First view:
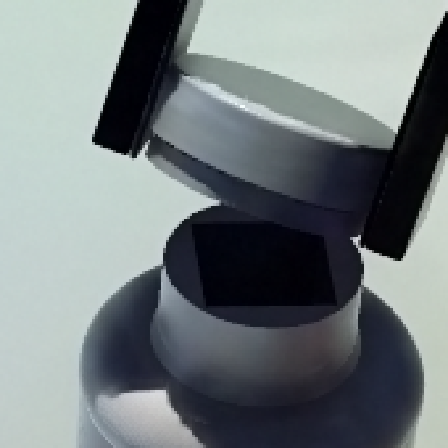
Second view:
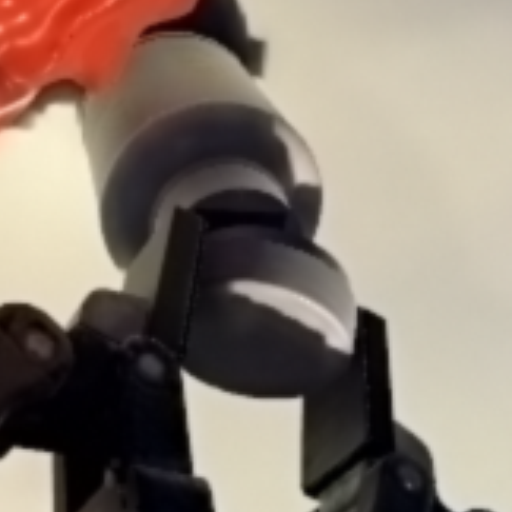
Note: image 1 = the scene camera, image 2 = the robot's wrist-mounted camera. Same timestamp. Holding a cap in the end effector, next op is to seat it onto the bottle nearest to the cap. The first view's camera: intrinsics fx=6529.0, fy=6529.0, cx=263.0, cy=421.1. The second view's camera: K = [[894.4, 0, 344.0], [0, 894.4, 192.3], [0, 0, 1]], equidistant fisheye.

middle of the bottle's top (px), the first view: (263, 263)
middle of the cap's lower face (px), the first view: (253, 192)
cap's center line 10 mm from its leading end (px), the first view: (275, 133)
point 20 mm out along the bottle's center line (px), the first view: (273, 164)
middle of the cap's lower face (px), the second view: (264, 285)
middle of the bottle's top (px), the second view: (234, 253)
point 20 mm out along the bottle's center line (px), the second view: (257, 299)
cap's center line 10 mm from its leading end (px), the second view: (256, 323)
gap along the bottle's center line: 14.8 mm
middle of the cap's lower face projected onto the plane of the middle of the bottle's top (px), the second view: (247, 252)
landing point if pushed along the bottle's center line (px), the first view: (246, 264)
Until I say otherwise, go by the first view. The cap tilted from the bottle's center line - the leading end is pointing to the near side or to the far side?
near side
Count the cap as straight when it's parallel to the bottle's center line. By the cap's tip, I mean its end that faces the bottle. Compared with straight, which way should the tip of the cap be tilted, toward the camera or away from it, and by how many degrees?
Away from the camera, 28°
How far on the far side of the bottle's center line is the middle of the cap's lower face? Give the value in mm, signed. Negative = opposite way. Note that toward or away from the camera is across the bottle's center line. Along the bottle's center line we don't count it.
-0.9
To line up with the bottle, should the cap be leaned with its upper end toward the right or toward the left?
Its upper end should be leaned toward the left.
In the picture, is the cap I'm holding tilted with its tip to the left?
Yes
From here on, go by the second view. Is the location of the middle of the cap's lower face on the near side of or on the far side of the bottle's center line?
far side
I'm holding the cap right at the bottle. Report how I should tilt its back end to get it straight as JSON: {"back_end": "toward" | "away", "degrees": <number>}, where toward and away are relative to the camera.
{"back_end": "toward", "degrees": 10}
